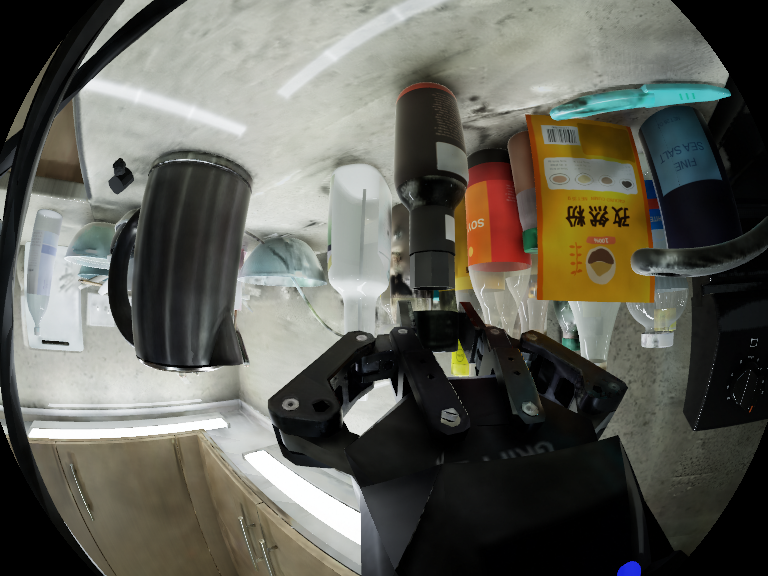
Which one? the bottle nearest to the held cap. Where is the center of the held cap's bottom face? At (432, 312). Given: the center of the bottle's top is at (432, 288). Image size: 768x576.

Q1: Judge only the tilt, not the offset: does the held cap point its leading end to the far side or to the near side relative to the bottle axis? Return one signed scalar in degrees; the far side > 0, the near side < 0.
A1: 5

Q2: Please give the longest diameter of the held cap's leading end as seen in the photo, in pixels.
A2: 53 px

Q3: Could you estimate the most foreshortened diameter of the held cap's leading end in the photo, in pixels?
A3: 5 px

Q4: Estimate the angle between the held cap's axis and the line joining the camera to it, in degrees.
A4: 85°

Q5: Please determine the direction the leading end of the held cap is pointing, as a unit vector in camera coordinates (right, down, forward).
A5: [0.01, -0.98, 0.18]

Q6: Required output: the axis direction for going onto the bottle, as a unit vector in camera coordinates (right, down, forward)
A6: [0.01, -1.00, 0.09]

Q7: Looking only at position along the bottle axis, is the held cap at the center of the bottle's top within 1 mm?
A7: no

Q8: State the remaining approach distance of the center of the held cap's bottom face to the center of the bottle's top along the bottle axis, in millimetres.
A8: 15.3 mm

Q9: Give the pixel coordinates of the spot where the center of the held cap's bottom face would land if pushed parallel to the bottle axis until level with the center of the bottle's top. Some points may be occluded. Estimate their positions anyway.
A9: (432, 288)
